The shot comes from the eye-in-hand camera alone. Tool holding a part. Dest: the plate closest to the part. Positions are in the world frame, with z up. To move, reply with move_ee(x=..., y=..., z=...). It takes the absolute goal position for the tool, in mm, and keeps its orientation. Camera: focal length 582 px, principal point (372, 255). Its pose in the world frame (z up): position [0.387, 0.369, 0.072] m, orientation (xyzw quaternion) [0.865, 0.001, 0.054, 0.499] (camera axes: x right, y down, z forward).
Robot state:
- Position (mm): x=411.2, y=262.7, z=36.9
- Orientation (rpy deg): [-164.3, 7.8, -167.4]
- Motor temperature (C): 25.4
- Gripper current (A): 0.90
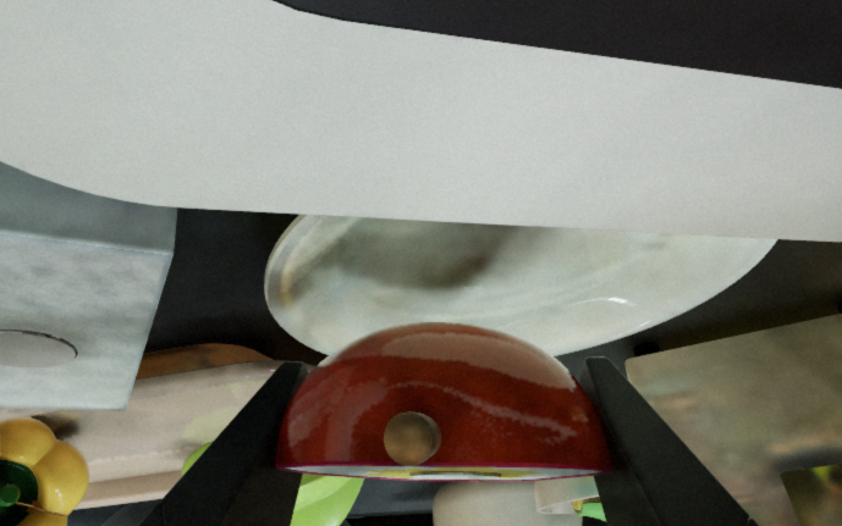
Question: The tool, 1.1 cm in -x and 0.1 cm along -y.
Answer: move_ee(x=400.2, y=261.7, z=36.9)
